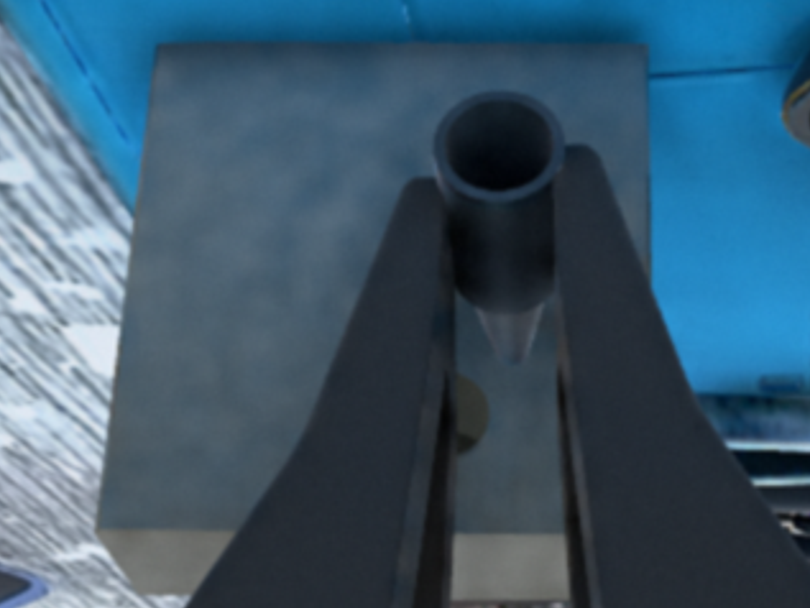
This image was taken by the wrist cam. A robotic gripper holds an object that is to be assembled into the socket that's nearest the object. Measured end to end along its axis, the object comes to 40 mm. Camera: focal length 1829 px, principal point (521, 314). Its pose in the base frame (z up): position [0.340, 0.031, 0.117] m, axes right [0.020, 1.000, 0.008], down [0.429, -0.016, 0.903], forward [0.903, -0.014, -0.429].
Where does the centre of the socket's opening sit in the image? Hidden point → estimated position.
(439, 414)
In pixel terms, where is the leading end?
(512, 354)
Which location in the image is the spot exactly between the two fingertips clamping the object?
(501, 205)
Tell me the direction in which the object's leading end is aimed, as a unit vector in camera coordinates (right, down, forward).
[0.01, 0.43, 0.90]
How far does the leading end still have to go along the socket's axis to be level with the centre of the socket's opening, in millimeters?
5 mm
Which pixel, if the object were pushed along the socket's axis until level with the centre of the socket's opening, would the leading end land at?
(513, 373)
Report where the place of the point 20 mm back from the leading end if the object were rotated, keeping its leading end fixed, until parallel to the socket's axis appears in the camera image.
(507, 260)
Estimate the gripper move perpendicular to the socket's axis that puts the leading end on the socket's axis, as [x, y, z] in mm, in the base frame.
[0.0, -7.3, 4.3]
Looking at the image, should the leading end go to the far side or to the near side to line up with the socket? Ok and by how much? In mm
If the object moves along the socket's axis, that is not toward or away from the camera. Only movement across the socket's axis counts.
4 mm to the near side
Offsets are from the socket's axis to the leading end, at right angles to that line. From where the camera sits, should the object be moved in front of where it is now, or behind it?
in front
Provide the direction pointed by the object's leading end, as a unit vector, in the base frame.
[1.00, -0.01, 0.00]
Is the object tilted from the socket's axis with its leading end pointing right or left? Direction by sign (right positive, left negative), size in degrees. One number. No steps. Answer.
0
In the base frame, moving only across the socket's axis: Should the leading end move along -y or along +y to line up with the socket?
-y
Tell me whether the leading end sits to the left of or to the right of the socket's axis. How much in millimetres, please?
8 mm right
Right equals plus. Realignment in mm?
-8 mm
